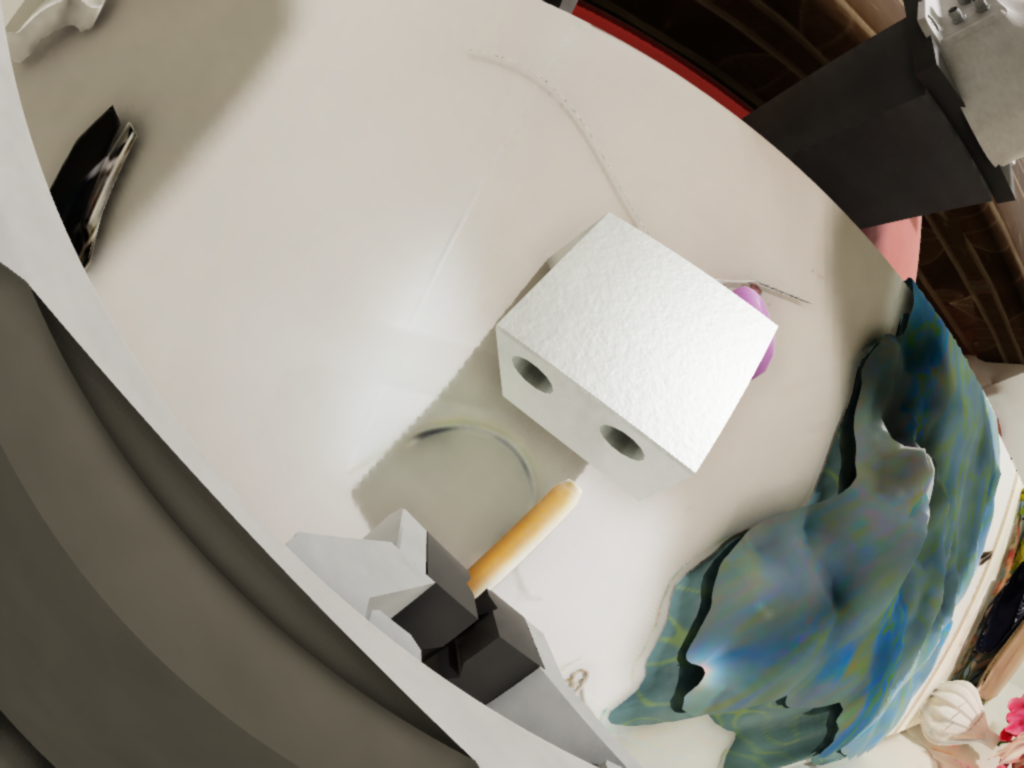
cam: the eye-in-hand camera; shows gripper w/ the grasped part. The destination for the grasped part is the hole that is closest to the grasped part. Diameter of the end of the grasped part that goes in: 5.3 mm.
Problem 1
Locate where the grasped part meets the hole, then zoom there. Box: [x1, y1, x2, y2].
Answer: [410, 340, 670, 600]
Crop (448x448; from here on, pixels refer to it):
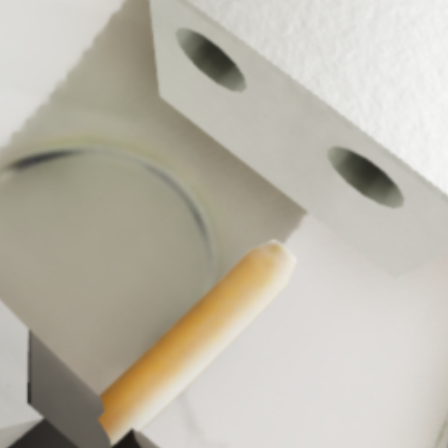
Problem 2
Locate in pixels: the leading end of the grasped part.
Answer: (284, 250)
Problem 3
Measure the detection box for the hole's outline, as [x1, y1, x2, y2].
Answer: [327, 146, 403, 207]
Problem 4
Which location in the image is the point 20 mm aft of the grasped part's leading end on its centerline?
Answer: (137, 396)
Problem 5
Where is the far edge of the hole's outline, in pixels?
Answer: (355, 189)
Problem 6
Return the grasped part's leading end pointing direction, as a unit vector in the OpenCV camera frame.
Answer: [0.71, -0.66, 0.26]
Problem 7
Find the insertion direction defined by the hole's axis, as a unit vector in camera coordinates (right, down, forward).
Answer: [0.64, -0.71, 0.28]
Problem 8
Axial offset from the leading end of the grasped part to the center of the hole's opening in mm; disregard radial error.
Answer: 12 mm
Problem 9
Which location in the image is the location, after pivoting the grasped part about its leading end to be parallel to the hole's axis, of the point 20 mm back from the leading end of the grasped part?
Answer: (152, 409)
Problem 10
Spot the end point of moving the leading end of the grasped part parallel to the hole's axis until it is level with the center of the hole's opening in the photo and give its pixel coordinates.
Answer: (354, 161)
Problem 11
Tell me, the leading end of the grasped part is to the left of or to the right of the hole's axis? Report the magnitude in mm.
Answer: left, 2 mm
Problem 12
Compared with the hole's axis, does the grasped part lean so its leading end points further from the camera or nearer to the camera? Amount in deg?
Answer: further, 0.2°
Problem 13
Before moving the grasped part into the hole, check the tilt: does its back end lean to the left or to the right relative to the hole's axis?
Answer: left
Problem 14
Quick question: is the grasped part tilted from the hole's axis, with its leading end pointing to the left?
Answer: no
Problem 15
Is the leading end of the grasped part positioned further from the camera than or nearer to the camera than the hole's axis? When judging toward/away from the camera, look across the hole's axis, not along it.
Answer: nearer
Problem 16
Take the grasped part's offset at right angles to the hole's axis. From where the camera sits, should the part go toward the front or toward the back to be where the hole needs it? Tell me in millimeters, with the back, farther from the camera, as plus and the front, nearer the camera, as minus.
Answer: +2 mm
